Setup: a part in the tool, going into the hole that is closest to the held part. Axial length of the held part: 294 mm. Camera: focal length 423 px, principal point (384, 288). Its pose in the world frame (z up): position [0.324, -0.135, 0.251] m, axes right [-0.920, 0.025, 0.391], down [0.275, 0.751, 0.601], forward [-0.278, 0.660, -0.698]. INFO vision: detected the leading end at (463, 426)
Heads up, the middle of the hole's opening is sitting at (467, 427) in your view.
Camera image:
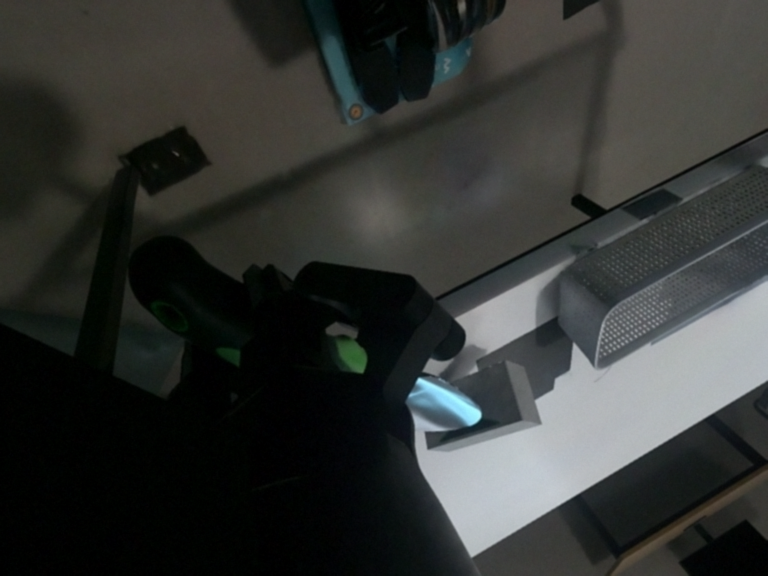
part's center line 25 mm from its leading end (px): (451, 419)
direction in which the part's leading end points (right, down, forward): [0.54, 0.46, 0.71]
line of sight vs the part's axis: 26°
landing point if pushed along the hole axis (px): (469, 427)

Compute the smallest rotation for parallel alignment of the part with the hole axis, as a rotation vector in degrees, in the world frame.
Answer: [1, 1, 13]

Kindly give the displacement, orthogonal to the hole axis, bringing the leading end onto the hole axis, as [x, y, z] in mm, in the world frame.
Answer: [1.2, 1.3, -1.2]

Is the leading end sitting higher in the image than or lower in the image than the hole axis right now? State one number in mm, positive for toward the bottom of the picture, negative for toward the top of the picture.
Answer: -0.4

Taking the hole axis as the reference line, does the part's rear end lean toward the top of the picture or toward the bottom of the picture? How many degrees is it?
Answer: up, 9°

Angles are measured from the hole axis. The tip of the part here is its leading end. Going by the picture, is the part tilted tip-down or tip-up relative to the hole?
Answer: tip-down

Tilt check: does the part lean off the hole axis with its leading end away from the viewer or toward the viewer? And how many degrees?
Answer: away, 10°
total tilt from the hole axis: 13°
